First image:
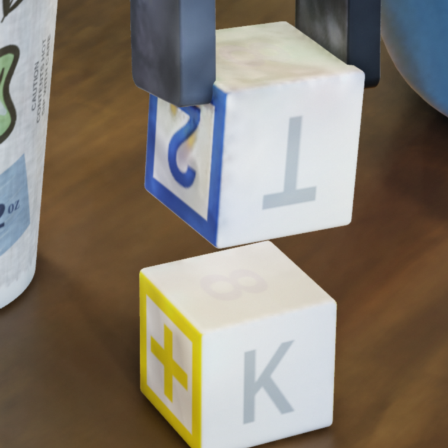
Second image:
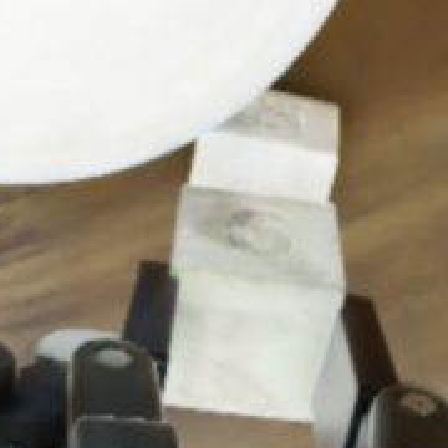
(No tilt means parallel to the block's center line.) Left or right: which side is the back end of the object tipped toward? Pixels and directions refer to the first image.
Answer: Right
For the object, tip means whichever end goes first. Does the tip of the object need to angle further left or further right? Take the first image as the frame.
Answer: Further right
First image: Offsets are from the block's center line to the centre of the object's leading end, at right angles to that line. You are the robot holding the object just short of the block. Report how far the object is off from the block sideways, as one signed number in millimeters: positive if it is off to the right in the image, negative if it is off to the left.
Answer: +1.7 mm
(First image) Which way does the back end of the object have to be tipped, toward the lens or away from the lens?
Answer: Toward the lens
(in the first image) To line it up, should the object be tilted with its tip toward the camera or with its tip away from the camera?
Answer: Tilt it 3° with its tip away from the camera.
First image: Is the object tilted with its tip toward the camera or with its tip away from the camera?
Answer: It's tilted 3° with its tip toward the camera.
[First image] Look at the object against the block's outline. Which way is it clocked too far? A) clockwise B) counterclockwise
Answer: B
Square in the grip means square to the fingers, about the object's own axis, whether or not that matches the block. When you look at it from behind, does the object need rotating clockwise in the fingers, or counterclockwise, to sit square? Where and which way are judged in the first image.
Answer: clockwise
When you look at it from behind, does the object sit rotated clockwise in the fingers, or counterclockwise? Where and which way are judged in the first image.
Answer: counterclockwise
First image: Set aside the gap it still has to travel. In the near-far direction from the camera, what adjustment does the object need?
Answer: Move it farther from the camera.
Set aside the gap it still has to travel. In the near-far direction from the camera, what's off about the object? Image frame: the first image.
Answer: It's too near the camera.
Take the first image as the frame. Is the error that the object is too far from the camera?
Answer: No
